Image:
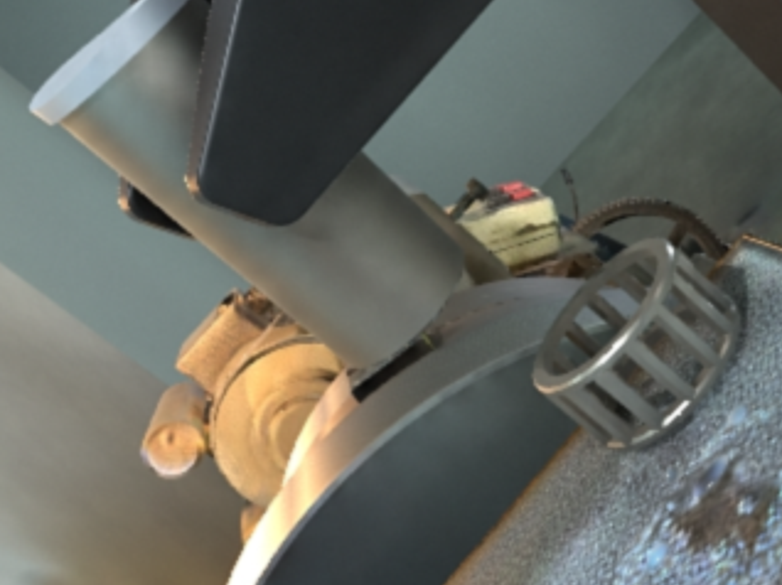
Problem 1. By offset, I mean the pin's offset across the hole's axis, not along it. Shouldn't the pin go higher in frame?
Yes

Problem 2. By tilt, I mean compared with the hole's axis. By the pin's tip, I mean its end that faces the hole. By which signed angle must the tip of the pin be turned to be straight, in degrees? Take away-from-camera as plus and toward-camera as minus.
-9°

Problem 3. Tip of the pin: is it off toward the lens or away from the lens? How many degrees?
Away from the lens, 9°

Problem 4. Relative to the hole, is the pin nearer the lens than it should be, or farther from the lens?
Farther

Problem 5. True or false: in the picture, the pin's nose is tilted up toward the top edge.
False

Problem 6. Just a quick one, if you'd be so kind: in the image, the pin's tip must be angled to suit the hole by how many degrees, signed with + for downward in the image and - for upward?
-3°

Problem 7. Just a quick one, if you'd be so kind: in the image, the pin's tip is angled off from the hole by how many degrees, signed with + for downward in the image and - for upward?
+3°
